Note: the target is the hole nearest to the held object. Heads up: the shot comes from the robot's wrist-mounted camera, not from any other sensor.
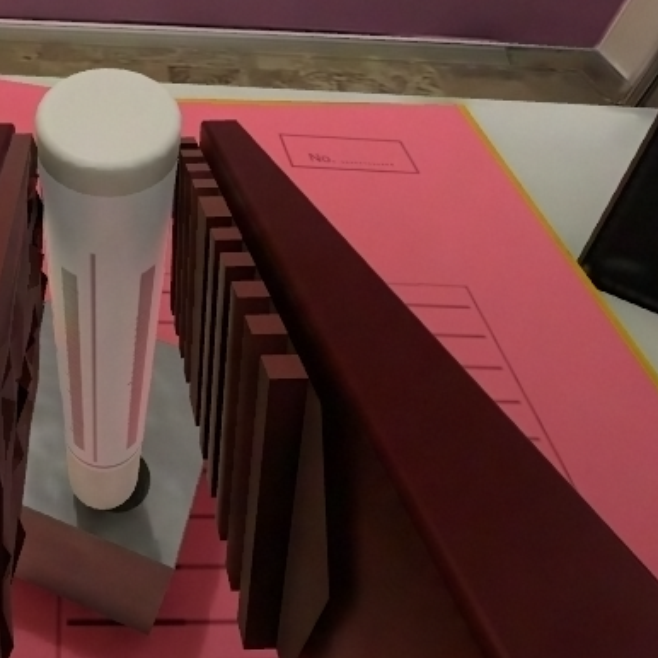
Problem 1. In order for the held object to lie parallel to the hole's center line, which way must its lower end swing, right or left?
Left
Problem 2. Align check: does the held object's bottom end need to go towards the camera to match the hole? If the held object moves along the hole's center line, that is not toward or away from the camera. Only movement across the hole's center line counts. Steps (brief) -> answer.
Lower end at (103, 474), hole at (115, 476)
Gap along the axis ≈ 4.5 mm
Pushed straight in, it lands at (101, 484)
Its miss has a component of 9.9 px towards the camera
Scale that way ≈ 4.46 px/mm
Offset = 9.9 / 4.46 = 2.2 mm
Answer: No
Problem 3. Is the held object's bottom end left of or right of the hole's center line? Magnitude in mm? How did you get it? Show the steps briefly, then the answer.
Lower end at (103, 474), hole at (115, 476)
Gap along the axis ≈ 4.5 mm
Pushed straight in, it lands at (101, 484)
Its miss has a component of 12.2 px left
Scale that way ≈ 4.61 px/mm
Offset = 12.2 / 4.61 = 2.6 mm
Answer: 2.6 mm left
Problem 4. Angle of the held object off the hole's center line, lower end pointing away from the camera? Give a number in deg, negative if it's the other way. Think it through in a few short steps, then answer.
If it were straight, the held object would be seen about 26° from end-on
It's seen about 18° from end-on
Its tail end leans 26 - 18 = 8° towards the camera, so its lower end points away from the camera
Answer: 8
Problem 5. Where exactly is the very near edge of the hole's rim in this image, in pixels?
(109, 511)
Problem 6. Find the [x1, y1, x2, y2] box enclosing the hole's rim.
[80, 443, 150, 512]
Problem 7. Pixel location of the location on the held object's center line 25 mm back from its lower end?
(103, 429)
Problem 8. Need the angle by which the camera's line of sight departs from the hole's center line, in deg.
26
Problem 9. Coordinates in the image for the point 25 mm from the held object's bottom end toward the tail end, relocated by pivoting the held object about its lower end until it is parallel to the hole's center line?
(113, 412)
